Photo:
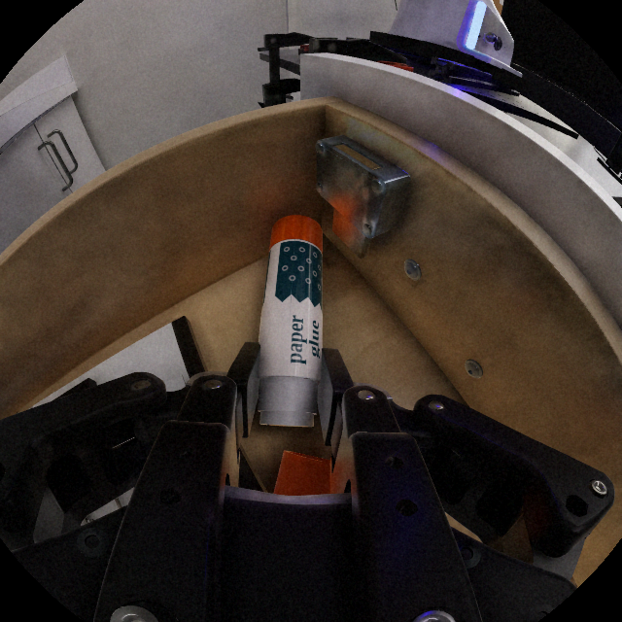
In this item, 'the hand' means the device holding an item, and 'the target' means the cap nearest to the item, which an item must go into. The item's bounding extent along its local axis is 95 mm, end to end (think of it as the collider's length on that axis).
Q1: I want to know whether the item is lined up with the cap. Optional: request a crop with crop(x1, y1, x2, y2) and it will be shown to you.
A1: crop(80, 190, 380, 490)
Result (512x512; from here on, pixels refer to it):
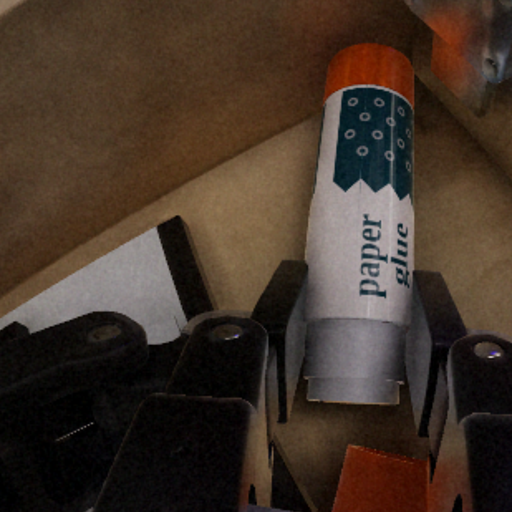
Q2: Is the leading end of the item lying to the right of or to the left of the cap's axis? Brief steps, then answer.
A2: Leading end at [353, 402], cap at [409, 459]
Gap along the axis ≈ 9.7 mm
Pushed straight in, it lands at [342, 442]
Its miss has a component of 69.5 px to the left
Scale that way ≈ 4.54 px/mm
Offset = 69.5 / 4.54 = 15.3 mm
=> Left
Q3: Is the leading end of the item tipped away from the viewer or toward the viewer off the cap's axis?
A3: Away
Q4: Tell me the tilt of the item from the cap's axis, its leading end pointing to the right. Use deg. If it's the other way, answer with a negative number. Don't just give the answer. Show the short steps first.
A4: Leading end at [353, 402]
50 mm back along its center line: [362, 203]
If it were straight, that would be at [404, 212]
The difference has a component of 41.6 px to the left
At about 3.82 px/mm, that's 41.6 / 3.82 = 10.9 mm
Its back end leans asin(10.9 / 50) = 13° that way, so its leading end points to the right
=> 13
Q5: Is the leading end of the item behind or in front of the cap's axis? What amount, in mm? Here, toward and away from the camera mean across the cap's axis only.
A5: Unclear from this view: somewhere between 2.0 mm in front and 16.0 mm behind. A closer look or another angle would help.
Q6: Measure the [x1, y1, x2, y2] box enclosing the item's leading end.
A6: [307, 399, 399, 404]
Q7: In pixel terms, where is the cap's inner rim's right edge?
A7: [462, 470]
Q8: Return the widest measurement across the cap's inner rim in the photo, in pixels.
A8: 109 px
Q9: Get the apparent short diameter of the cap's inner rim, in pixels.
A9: 5 px
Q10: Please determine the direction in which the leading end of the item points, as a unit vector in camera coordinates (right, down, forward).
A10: [-0.02, 0.90, -0.44]
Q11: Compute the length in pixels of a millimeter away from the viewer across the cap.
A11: 0.4
